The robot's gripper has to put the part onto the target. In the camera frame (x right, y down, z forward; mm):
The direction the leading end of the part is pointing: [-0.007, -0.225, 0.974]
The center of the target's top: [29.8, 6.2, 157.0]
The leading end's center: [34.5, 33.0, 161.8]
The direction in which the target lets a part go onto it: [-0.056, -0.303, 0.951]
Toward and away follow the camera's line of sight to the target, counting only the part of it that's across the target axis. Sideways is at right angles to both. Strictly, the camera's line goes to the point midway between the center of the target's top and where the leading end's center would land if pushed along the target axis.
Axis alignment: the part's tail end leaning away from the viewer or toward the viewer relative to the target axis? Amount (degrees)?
5° toward

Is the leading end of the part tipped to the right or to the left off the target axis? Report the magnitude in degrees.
0°

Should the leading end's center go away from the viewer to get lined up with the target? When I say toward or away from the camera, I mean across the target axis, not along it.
no
